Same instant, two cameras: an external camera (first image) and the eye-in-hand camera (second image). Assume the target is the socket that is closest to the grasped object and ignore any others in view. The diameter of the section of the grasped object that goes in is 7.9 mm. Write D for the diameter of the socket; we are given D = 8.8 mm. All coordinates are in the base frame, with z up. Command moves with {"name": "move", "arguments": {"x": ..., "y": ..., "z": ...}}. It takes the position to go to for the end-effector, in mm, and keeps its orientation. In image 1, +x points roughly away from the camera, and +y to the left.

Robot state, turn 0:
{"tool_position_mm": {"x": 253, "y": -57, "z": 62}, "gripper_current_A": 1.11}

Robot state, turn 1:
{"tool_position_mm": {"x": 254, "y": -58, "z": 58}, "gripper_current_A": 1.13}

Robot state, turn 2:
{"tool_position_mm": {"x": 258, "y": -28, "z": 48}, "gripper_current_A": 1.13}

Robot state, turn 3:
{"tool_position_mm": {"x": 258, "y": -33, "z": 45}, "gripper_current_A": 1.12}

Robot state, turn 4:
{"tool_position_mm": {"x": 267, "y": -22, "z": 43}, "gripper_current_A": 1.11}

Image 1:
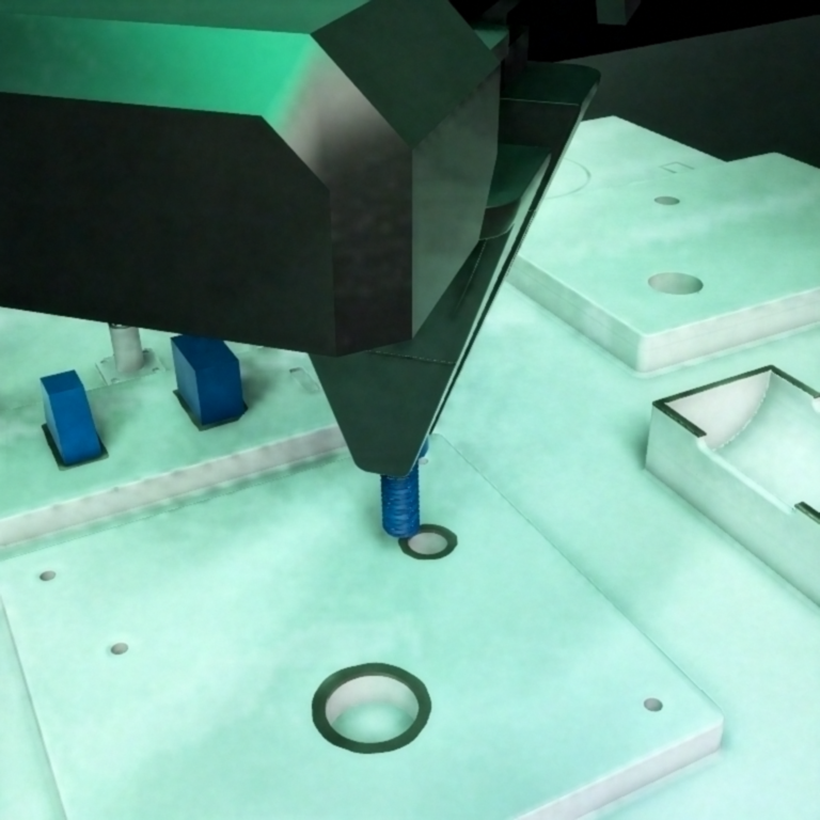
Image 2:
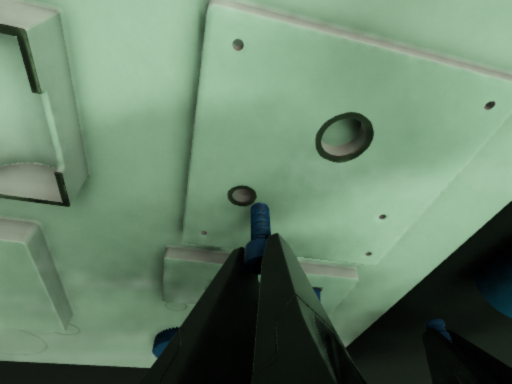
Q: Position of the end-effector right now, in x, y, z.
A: {"x": 267, "y": -22, "z": 43}
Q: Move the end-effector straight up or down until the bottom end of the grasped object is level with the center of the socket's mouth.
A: {"name": "move", "arguments": {"x": 267, "y": -22, "z": 35}}
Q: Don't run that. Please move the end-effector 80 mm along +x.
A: {"name": "move", "arguments": {"x": 347, "y": -22, "z": 43}}
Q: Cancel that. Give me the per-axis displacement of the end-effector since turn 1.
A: {"x": 13, "y": 36, "z": -15}
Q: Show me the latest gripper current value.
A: 1.11 A
